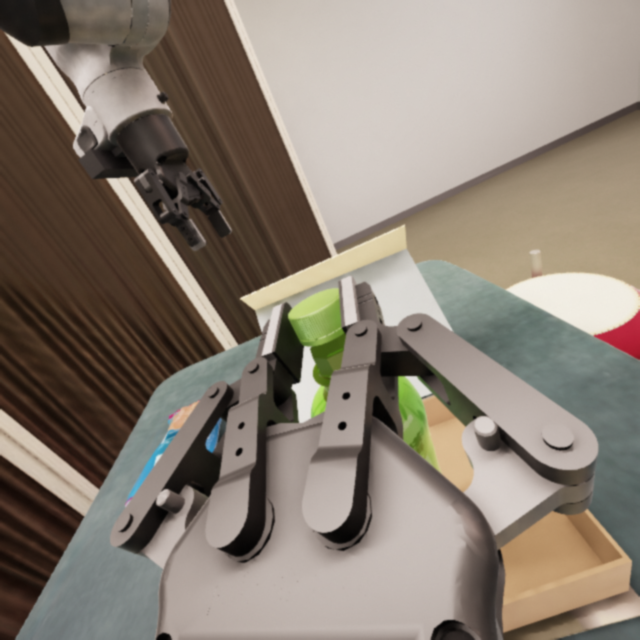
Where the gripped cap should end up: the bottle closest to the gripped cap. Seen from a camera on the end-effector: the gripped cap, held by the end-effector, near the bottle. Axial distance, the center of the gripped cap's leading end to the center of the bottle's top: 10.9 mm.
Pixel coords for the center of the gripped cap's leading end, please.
[327, 329]
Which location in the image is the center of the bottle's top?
[330, 343]
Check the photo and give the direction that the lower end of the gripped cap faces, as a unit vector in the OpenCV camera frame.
[0.43, 0.84, 0.33]
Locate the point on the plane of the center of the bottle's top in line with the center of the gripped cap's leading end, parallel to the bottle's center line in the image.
[335, 345]
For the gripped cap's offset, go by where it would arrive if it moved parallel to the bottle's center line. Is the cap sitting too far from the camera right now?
No
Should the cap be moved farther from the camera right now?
Yes
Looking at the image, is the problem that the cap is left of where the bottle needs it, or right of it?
It's right of it.
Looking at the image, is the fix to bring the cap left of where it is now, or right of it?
The fix is to bring it left.
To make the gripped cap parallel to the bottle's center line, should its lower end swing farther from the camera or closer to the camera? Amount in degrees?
Farther, 7°
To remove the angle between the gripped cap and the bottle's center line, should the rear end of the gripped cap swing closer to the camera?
Yes
